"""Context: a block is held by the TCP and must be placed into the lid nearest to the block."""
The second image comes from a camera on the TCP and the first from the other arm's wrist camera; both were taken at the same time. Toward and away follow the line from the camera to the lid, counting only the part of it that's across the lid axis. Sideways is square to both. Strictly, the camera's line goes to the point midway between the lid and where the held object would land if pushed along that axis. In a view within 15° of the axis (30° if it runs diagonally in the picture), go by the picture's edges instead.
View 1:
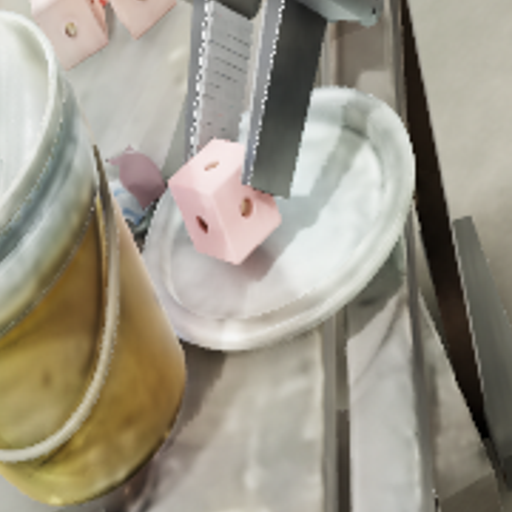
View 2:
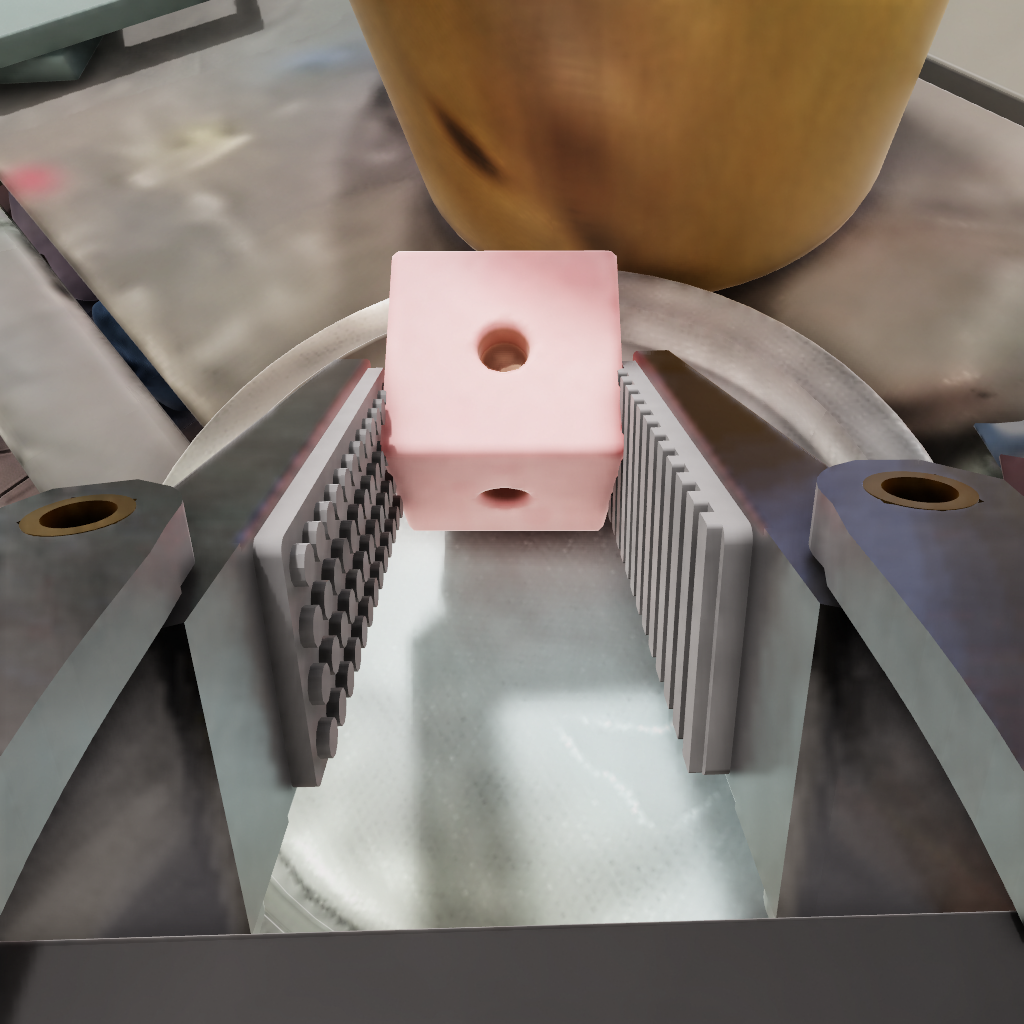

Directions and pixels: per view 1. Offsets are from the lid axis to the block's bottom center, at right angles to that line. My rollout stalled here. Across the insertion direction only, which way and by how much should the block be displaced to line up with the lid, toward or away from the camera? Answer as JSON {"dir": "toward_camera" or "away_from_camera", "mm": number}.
{"dir": "away_from_camera", "mm": 12.2}
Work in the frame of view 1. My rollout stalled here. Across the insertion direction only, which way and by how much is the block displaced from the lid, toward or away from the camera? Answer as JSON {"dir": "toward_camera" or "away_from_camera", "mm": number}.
{"dir": "toward_camera", "mm": 12.2}
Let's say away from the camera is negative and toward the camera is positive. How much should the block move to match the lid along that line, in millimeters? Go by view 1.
-12.2 mm
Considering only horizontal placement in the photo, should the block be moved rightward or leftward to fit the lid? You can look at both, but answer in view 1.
It should be moved rightward.
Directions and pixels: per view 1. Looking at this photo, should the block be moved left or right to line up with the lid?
It should be moved right.
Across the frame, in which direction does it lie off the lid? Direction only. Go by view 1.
left
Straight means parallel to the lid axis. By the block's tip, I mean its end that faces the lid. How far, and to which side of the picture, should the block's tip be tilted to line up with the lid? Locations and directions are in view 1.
6° to the right
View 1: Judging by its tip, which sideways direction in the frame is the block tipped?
Left
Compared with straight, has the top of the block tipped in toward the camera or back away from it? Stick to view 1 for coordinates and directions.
It has tipped 10 degrees back away from the camera.
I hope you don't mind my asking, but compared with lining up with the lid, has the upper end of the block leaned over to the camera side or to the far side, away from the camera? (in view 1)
Far side
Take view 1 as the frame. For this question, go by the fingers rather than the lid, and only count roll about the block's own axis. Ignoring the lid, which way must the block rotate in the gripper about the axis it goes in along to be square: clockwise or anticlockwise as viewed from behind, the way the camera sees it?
anticlockwise
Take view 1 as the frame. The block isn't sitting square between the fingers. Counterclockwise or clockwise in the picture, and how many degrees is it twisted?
Clockwise, 2°
